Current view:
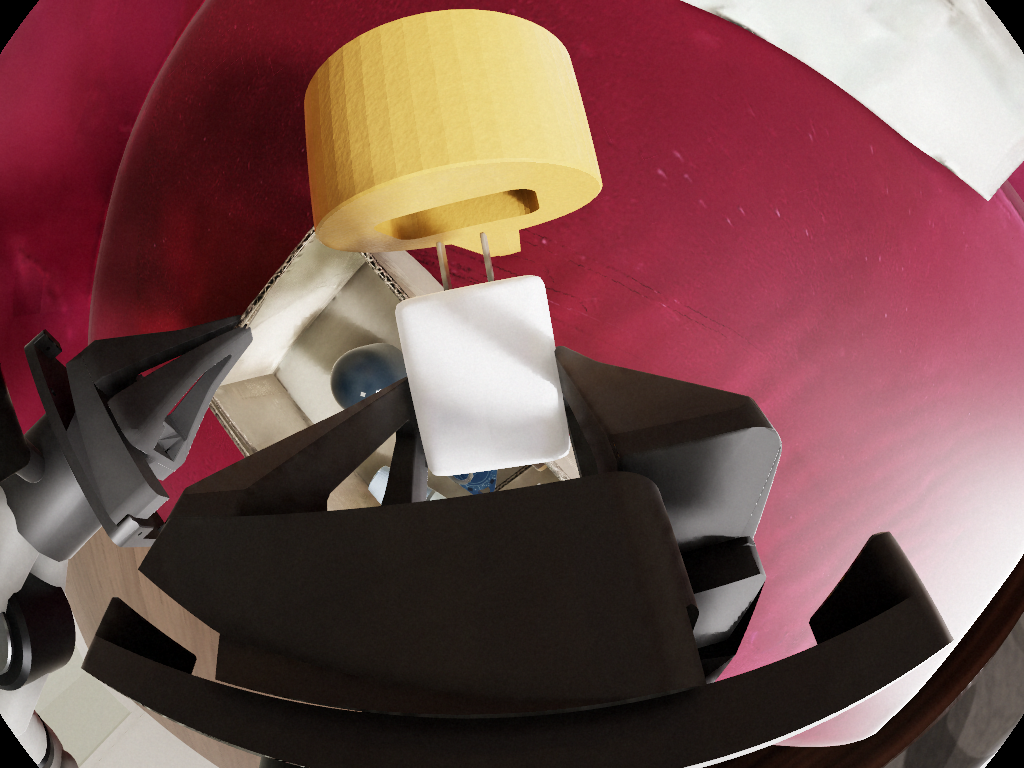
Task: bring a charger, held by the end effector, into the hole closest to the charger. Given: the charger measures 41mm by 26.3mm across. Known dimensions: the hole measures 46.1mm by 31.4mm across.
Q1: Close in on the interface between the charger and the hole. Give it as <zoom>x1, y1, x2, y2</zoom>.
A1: <zoom>230, 30, 720, 520</zoom>
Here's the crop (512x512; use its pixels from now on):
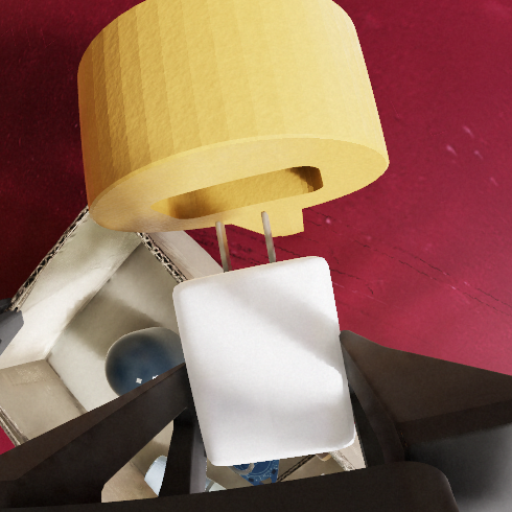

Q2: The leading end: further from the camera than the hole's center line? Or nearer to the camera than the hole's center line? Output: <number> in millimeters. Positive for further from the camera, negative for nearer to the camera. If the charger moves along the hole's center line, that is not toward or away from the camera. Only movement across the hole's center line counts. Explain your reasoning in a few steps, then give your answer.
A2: Leading end at (241, 217), hole at (240, 194)
Gap along the axis ≈ 7.1 mm
Pushed straight in, it lands at (237, 193)
Its miss has a component of 2.1 px nearer to the camera
Scale that way ≈ 0.88 px/mm
Offset = 2.1 / 0.88 = 2.4 mm
=> -2.4

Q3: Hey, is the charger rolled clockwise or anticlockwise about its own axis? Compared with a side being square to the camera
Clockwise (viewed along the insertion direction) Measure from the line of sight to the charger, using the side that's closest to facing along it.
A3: anticlockwise

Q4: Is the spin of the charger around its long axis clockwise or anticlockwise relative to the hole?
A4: clockwise

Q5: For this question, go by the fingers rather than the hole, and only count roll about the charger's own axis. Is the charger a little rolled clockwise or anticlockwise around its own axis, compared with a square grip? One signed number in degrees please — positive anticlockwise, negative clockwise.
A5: -1

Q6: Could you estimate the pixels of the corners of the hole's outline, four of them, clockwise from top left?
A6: (141, 205), (317, 162), (324, 190), (184, 221)

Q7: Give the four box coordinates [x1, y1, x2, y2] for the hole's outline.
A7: [141, 162, 324, 221]

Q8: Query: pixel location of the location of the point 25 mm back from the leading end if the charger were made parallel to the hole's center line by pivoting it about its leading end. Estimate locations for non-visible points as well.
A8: (257, 306)

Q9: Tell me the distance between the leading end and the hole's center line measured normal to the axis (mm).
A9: 2.5 mm
